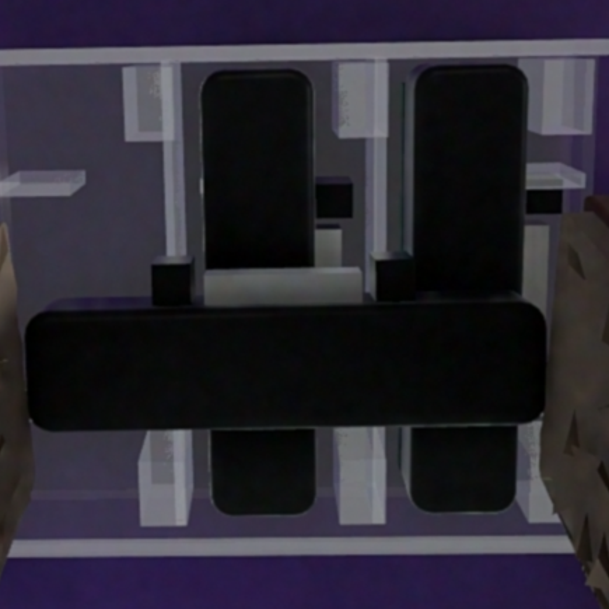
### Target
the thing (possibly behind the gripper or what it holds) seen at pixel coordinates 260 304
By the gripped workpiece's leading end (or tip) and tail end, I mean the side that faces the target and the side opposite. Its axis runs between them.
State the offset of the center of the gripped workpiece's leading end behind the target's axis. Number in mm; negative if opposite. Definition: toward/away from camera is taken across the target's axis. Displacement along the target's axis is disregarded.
1.4

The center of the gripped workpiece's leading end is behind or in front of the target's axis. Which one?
Behind

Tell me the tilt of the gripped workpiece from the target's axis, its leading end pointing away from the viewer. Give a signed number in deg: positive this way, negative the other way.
5.2

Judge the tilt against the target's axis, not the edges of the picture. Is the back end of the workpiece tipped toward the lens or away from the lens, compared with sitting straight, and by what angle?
Toward the lens, 5.2°

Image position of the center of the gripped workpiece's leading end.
(282,329)

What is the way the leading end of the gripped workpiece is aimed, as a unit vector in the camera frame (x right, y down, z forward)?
[0.02, -0.08, 1.00]

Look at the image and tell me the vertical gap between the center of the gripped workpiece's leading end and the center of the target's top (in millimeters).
2.5 mm

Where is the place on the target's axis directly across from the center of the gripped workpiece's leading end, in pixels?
(260,312)

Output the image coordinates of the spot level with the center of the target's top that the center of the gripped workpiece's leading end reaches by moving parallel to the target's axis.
(282,320)

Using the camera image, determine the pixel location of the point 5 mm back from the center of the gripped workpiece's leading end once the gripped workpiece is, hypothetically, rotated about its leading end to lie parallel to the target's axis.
(284,348)

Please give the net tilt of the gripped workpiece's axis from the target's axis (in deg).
5.2 degrees
